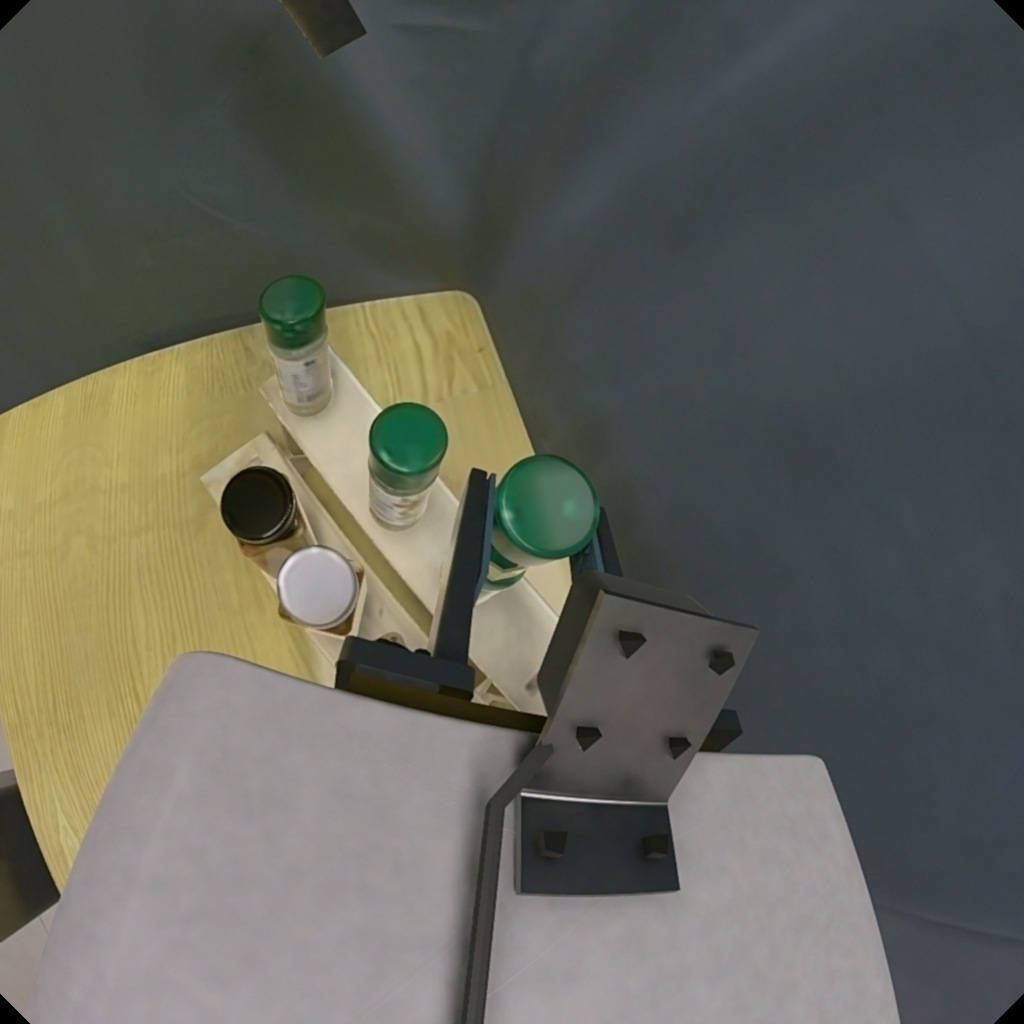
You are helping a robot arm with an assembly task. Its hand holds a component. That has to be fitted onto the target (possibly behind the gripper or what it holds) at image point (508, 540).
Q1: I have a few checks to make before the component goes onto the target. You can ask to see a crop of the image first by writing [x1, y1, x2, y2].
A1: [450, 450, 590, 590]
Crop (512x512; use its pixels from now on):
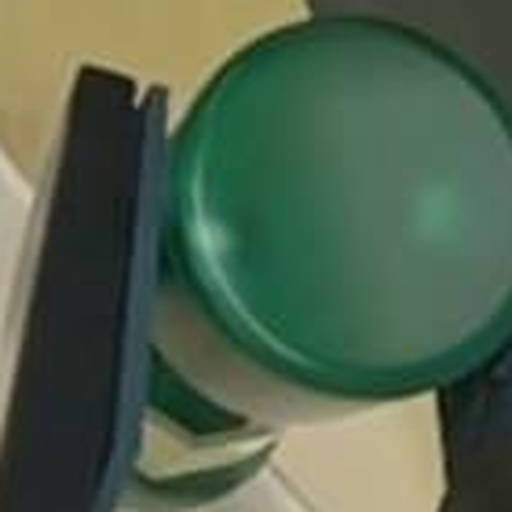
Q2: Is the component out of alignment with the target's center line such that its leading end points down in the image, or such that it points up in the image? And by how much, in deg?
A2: 4 deg up
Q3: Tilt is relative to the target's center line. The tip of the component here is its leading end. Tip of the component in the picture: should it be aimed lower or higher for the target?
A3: lower
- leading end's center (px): [294, 254]
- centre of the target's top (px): [213, 330]
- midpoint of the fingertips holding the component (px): [298, 215]
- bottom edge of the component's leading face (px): [292, 426]
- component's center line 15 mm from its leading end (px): [342, 219]
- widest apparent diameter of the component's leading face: 344 px
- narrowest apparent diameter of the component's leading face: 320 px
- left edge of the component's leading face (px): [124, 240]
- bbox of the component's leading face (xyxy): [125, 89, 454, 424]
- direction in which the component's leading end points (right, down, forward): [-0.26, 0.23, 0.94]
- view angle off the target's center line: 21 deg
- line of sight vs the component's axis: 21 deg
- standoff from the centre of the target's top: 31 mm
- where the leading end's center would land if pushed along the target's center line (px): [212, 329]
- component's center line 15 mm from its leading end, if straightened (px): [344, 208]
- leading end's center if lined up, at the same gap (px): [294, 254]
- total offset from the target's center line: 0 mm
